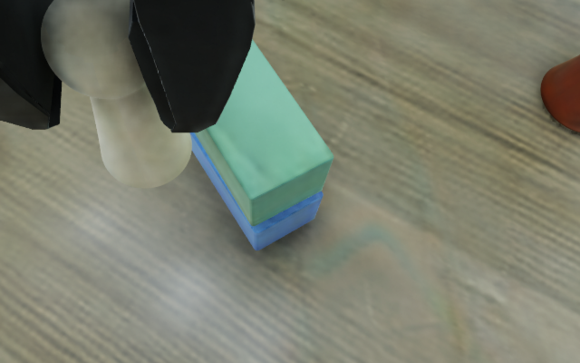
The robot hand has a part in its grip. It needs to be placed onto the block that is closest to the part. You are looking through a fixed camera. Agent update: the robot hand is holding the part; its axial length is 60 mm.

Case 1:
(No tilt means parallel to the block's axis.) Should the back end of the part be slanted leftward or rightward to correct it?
It should be slanted leftward.

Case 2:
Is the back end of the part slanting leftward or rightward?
It slants rightward.

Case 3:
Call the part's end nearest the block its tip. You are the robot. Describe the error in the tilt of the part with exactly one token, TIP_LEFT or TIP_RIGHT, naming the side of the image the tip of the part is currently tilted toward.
TIP_LEFT

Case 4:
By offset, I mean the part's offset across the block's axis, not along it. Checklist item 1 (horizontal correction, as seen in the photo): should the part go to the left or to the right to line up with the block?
Right

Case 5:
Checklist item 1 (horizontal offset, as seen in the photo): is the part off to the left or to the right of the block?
Left

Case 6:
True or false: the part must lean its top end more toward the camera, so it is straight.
False

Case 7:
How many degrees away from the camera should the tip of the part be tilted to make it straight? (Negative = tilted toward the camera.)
-4°

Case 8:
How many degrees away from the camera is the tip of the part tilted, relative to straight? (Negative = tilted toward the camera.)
4°

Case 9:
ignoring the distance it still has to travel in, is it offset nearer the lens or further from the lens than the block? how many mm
nearer the lens, 8.9 mm

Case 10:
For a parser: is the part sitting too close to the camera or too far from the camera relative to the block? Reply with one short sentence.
It is too close to the camera.

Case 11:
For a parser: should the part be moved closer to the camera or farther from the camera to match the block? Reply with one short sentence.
It should be moved farther from the camera.
